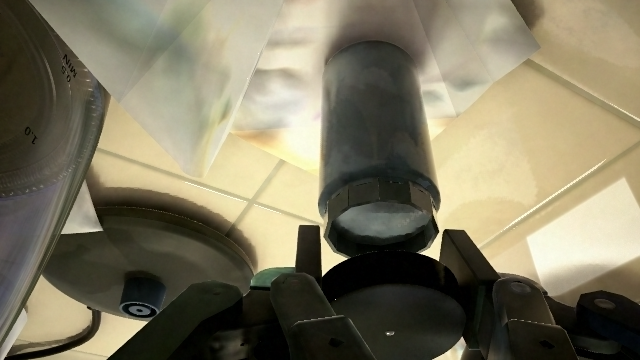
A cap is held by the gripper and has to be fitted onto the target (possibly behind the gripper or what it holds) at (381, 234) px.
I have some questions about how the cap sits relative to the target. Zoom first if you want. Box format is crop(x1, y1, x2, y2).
crop(280, 100, 530, 350)
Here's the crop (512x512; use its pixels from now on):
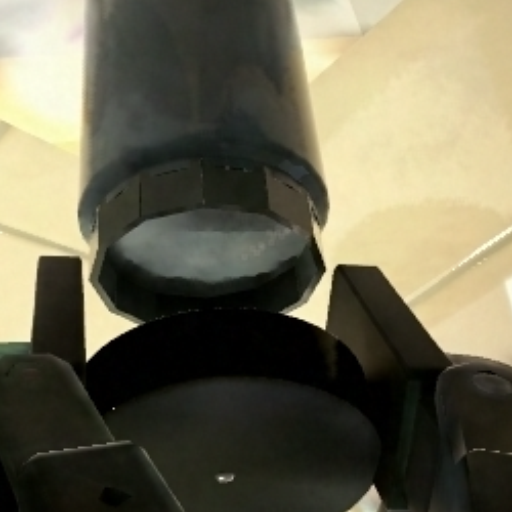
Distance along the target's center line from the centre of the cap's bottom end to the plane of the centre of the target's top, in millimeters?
21.8 mm
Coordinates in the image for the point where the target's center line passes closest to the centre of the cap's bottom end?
(215, 396)
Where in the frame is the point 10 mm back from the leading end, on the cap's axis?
(223, 461)
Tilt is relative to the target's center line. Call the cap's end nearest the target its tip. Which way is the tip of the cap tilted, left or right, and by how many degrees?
Left, 2 degrees
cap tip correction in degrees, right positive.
2
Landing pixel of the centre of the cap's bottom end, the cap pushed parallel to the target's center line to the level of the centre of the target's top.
(207, 281)
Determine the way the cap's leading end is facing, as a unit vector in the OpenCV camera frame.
[0.00, -0.66, 0.75]
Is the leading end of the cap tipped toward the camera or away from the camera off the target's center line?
Away
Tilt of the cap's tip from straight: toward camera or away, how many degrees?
Away, 8°
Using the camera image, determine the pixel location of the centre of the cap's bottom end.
(216, 402)
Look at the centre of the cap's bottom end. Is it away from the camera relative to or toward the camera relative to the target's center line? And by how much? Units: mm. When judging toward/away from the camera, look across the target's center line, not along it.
Away, 1.9 mm
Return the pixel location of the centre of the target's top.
(206, 275)
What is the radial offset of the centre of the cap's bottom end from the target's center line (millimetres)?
1.9 mm
